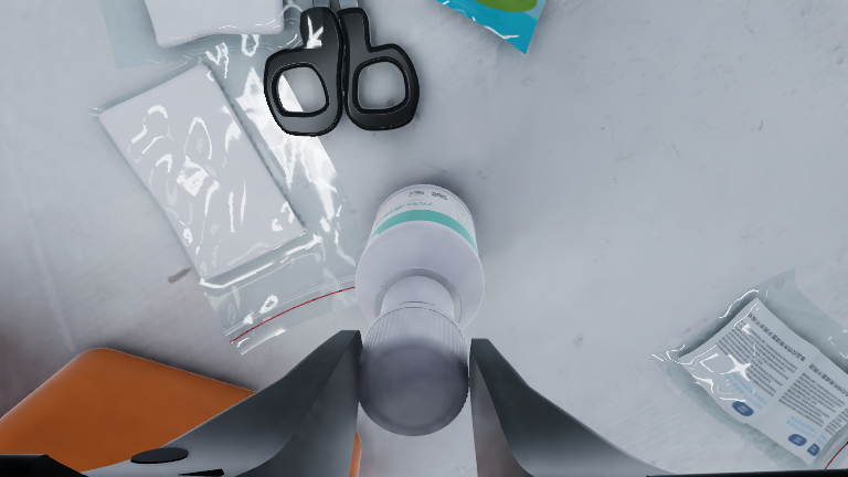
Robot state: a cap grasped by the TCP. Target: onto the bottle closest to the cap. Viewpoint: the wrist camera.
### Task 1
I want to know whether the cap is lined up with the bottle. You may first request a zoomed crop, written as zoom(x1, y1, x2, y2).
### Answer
zoom(320, 230, 510, 420)
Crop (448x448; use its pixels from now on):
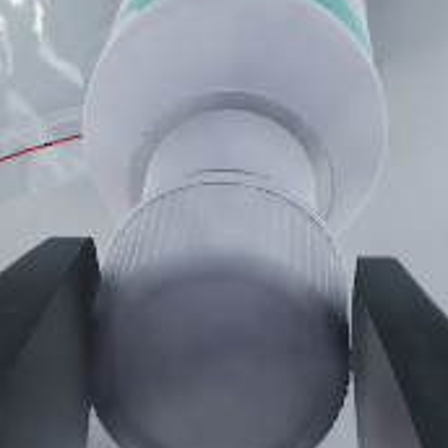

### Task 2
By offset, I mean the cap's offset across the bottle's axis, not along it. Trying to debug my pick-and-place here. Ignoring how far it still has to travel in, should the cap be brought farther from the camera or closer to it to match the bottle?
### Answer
Farther

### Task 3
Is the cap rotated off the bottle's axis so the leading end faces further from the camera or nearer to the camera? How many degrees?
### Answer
4° further

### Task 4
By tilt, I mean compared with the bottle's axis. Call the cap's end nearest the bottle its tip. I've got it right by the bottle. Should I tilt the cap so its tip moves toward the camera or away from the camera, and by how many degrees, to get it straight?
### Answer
Tip toward the camera, 4°

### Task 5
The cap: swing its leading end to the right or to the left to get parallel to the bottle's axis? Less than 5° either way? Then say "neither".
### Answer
neither

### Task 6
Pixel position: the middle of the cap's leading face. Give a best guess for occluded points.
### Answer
(223, 286)

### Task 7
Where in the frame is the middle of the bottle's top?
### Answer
(225, 252)

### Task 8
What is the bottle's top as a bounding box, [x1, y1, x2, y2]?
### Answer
[133, 168, 318, 333]

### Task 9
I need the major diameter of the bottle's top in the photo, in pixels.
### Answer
185

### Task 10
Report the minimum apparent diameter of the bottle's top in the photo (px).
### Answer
163

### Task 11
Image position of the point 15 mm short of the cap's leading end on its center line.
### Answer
(218, 349)

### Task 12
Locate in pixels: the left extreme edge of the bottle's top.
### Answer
(132, 245)

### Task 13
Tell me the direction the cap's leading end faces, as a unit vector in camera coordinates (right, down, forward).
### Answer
[0.03, -0.26, 0.97]

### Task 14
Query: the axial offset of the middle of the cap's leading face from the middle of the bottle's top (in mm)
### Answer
13

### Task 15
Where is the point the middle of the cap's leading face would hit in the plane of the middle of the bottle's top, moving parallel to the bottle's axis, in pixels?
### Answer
(227, 233)
